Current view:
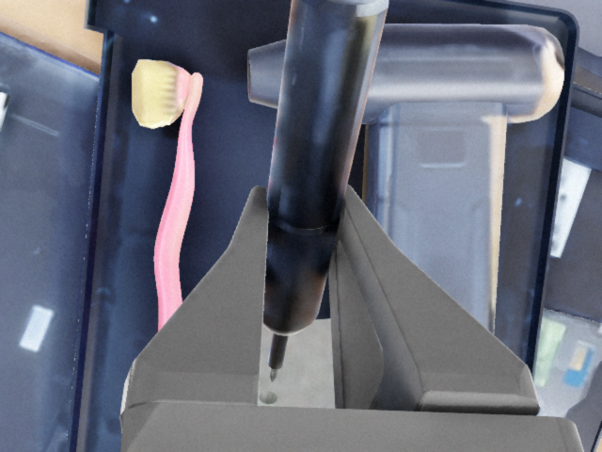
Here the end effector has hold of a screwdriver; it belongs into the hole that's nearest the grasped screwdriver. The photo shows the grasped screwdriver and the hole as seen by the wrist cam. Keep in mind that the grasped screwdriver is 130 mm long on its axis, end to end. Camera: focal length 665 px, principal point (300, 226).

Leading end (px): (272, 381)
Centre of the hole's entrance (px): (268, 397)
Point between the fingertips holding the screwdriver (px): (298, 202)
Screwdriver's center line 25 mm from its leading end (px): (281, 332)
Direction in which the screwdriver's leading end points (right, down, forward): [-0.13, 0.72, 0.68]
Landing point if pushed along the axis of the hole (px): (270, 393)
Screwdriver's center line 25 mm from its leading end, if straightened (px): (283, 318)
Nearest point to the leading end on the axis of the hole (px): (270, 385)
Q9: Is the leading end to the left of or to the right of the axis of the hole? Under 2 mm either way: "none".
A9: none
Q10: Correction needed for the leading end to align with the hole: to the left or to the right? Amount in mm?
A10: Left, 0.5 mm
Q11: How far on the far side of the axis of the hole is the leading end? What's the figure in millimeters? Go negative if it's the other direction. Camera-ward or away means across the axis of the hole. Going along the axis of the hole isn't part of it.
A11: 2.0
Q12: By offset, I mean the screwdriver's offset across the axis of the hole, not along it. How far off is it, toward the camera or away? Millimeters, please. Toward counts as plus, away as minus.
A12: -2.0 mm
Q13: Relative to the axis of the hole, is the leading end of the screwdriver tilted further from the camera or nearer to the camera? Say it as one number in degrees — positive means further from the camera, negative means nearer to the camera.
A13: 14
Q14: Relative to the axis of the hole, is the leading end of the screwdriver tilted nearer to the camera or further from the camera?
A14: Further
